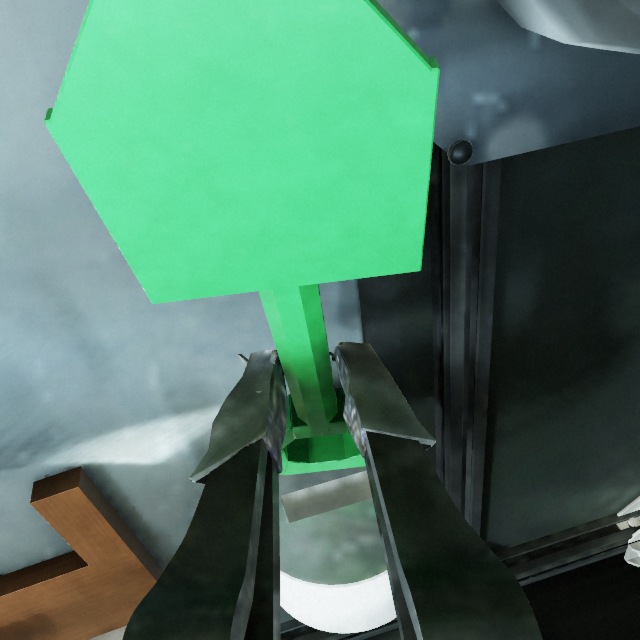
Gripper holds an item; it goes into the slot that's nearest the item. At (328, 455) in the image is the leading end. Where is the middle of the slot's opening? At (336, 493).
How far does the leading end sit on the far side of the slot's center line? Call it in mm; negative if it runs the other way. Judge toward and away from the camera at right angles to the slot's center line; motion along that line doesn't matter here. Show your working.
Leading end at (328, 455), slot at (336, 493)
Gap along the axis ≈ 20.9 mm
Pushed straight in, it lands at (335, 489)
Its miss has a component of 4.1 px away from the camera
Scale that way ≈ 2.25 px/mm
Offset = 4.1 / 2.25 = 1.8 mm
Answer: 1.8
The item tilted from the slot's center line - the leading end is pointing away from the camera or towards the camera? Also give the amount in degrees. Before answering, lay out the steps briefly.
Leading end at (328, 455)
50 mm back along its center line: (314, 396)
If it were straight, that would be at (308, 353)
The difference has a component of 37.5 px towards the camera
At about 2.34 px/mm, that's 37.5 / 2.34 = 16.0 mm
Its tail end leans asin(16.0 / 50) = 19° that way, so its leading end points away from the camera
Answer: 19 deg away
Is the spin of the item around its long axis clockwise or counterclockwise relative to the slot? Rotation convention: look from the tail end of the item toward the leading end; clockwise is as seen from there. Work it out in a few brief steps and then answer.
Across its leading end, its midline runs from (280, 461) to (376, 449)
Matched to the slot, that would run from (281, 470) to (374, 441)
So it's rolled about 11° clockwise
Answer: Clockwise
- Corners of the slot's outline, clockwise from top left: (280, 495), (383, 465), (394, 491), (286, 523)
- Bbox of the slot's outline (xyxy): [280, 465, 394, 523]
